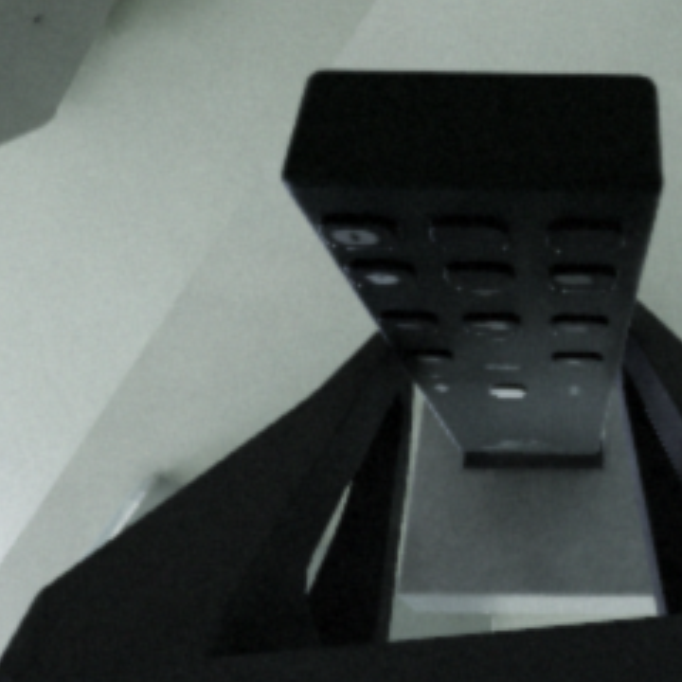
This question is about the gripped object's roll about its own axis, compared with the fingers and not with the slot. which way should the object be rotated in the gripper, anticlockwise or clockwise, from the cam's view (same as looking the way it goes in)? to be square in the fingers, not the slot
anticlockwise
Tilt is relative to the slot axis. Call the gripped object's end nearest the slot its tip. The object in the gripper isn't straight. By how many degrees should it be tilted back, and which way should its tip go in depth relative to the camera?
8°, tip toward the camera
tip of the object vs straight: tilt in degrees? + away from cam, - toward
+8°
